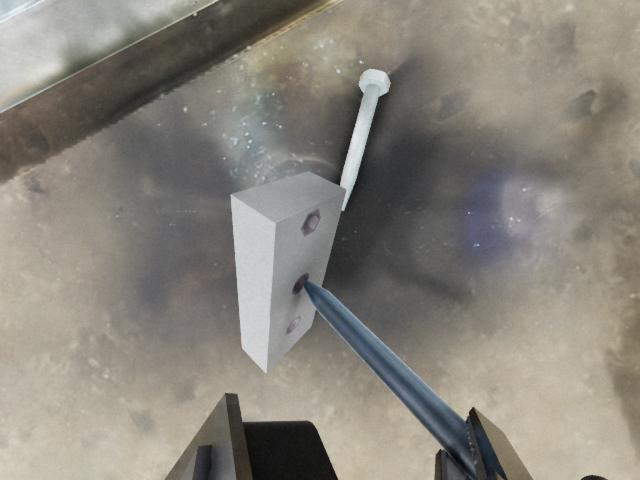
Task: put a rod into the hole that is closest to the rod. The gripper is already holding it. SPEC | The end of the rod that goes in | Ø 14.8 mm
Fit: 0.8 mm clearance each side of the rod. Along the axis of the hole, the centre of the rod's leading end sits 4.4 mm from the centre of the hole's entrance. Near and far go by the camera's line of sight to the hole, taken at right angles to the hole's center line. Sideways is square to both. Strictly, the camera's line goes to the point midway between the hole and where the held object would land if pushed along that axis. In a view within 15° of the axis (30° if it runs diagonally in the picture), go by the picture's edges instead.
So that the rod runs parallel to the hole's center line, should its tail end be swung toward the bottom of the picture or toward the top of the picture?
up
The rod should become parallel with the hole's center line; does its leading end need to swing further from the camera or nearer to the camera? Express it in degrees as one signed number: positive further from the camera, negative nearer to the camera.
-15
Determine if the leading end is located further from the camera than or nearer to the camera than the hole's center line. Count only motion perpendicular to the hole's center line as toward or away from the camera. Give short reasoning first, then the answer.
Leading end at (305, 282), hole at (300, 283)
Gap along the axis ≈ 4.4 mm
Pushed straight in, it lands at (301, 279)
Its miss has a component of 2.2 px nearer to the camera
Scale that way ≈ 0.5 px/mm
Offset = 2.2 / 0.5 = 4.4 mm
Final answer: nearer
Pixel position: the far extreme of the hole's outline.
(303, 286)
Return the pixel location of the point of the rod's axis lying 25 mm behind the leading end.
(326, 304)
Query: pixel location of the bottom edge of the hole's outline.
(294, 292)
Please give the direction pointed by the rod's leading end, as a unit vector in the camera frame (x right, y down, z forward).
[-0.61, -0.46, 0.64]
